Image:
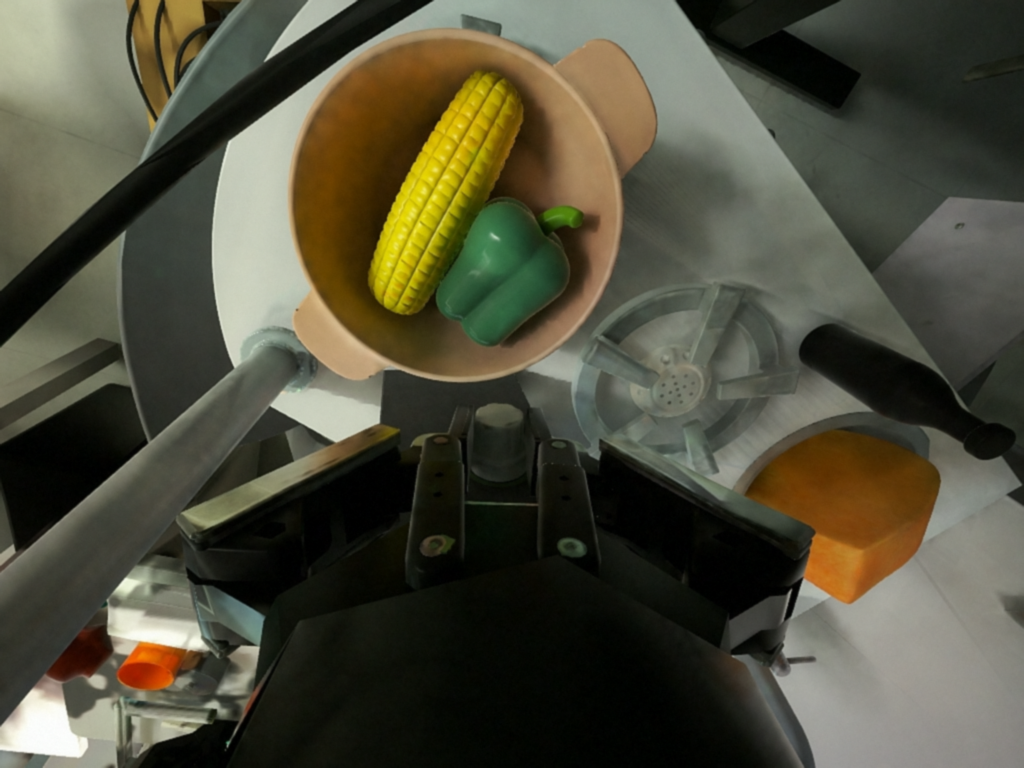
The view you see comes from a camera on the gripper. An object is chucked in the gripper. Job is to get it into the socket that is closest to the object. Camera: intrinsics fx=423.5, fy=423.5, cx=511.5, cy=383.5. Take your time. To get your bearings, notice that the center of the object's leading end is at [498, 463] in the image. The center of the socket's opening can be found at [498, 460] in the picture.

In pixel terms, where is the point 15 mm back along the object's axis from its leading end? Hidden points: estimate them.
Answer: [498, 433]
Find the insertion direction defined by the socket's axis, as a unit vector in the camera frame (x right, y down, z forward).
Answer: [-0.08, 0.88, 0.47]
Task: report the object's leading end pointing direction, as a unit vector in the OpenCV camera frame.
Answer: [-0.02, 0.89, 0.46]
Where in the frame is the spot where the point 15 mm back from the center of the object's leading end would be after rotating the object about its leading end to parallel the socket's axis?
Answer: [500, 433]
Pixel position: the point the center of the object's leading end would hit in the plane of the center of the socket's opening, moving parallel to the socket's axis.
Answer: [498, 467]
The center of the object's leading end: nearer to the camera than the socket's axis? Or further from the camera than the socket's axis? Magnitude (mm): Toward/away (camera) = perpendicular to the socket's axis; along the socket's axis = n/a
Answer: 5 mm nearer
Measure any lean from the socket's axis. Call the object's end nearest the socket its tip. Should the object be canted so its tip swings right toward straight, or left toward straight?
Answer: Left
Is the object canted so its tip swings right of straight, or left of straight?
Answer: Right
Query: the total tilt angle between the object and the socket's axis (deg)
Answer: 3.3
